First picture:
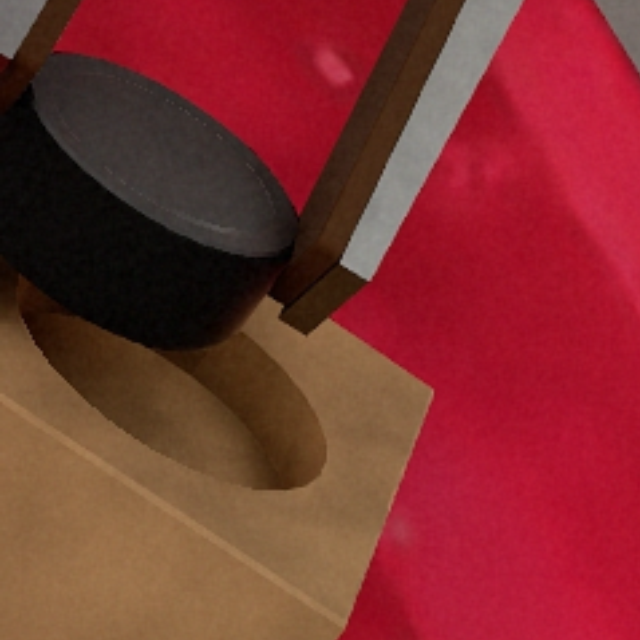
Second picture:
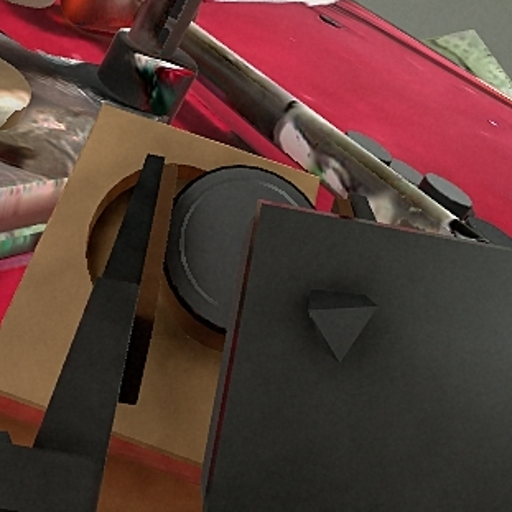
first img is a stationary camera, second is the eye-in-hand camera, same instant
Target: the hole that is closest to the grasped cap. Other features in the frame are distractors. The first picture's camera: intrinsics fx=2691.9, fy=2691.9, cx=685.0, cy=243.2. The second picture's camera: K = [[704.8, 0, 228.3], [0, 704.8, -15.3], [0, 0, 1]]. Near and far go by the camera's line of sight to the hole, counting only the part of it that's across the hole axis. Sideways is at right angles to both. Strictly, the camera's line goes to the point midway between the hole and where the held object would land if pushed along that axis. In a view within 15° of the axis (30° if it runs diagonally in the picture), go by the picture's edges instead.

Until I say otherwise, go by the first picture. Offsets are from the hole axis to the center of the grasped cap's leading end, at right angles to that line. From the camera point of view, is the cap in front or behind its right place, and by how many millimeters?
Behind, 2 mm
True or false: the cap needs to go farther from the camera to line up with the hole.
False
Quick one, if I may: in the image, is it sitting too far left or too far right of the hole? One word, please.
left
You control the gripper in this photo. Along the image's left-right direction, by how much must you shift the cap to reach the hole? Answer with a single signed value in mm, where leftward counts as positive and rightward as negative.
-14 mm
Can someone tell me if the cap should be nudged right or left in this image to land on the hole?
It should be nudged right.
